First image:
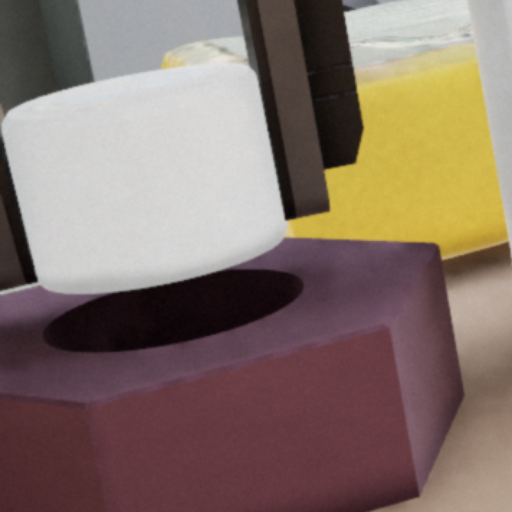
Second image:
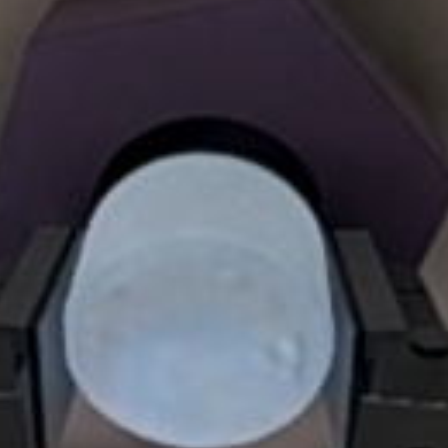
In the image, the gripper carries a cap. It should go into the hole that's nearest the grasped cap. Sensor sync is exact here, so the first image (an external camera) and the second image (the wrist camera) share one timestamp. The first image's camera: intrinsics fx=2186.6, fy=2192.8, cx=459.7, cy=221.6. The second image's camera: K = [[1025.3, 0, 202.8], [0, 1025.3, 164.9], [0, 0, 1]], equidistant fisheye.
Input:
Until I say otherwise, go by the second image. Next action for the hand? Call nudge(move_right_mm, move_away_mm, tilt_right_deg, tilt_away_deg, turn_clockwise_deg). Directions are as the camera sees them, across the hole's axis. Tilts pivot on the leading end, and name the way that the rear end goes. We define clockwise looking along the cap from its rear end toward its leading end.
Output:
nudge(-0.1, -1.6, 0, -1, 0)
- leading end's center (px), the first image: (163, 257)
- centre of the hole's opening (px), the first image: (173, 308)
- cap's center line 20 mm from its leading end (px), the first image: (135, 123)
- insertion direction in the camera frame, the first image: [0.16, 0.96, 0.23]
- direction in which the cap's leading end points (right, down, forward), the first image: [0.17, 0.96, 0.21]
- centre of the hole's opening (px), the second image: (206, 227)
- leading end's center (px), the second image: (204, 258)
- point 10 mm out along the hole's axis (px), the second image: (203, 257)
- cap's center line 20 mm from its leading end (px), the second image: (198, 331)
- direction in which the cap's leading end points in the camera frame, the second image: [0.05, -0.43, 0.90]
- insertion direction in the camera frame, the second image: [0.05, -0.41, 0.91]
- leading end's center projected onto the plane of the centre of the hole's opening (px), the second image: (206, 236)
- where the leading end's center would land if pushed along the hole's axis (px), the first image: (173, 306)
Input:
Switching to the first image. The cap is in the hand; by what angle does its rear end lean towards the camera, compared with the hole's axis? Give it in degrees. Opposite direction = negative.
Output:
-1.0
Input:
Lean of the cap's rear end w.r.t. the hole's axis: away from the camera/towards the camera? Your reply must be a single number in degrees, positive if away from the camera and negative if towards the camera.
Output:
1.0
